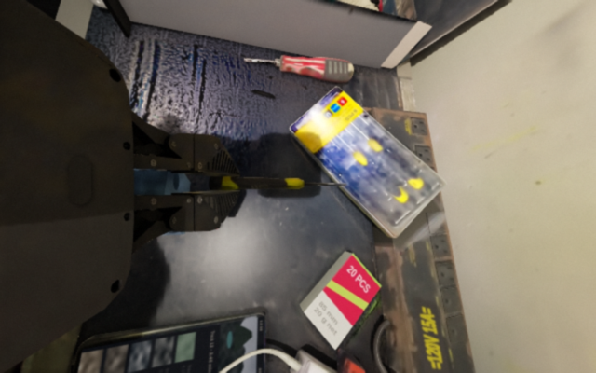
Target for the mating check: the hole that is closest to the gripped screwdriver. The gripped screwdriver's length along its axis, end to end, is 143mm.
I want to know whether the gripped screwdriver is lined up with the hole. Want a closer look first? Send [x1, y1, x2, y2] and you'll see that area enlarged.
[150, 90, 270, 210]
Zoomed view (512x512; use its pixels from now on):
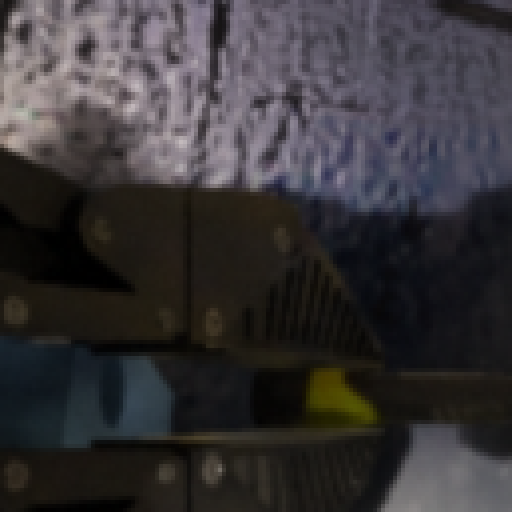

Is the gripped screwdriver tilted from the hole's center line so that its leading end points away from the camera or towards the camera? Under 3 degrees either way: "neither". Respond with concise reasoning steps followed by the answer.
If it were straight, the gripped screwdriver would be seen about 81° from end-on
It's seen about 74° from end-on
Its rear end leans 81 - 74 = 7° towards the camera, so its leading end points away from the camera
=> away
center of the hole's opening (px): (112, 389)
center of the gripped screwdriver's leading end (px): (259, 398)
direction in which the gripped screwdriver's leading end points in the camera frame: [-0.99, -0.01, -0.14]
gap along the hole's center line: 32.2 mm
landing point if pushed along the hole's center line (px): (107, 397)
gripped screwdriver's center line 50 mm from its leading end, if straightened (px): (473, 400)
